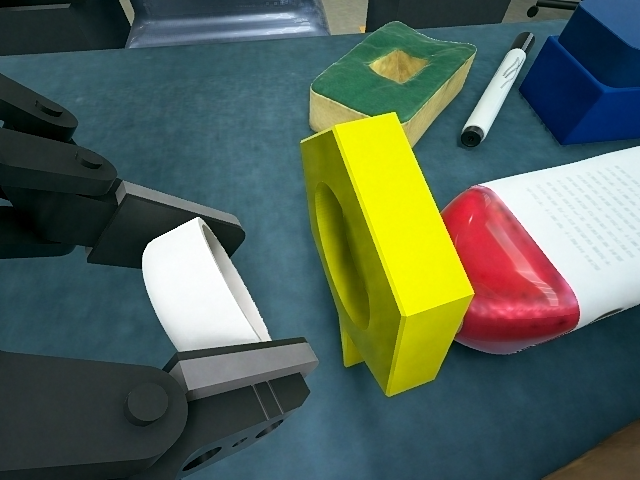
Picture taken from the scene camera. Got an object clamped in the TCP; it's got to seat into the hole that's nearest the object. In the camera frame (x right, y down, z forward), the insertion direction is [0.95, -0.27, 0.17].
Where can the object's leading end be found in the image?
(238,286)
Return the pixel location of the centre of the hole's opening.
(338,256)
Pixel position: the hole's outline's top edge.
(317,184)
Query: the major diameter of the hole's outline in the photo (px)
154
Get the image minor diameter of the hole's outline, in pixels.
33
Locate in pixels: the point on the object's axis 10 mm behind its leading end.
(203,305)
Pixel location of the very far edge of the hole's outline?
(326,259)
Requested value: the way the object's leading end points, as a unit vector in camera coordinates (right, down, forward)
[0.86, -0.47, 0.19]
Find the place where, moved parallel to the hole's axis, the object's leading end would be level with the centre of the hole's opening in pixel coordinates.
(338,256)
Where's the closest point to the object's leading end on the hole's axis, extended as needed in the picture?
(238,285)
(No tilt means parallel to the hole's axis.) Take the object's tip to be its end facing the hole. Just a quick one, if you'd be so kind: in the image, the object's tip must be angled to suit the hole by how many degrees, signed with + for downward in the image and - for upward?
+13°
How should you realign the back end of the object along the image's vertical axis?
Tilt it up
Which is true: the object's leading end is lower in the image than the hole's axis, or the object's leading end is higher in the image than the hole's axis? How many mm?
0.1 mm lower
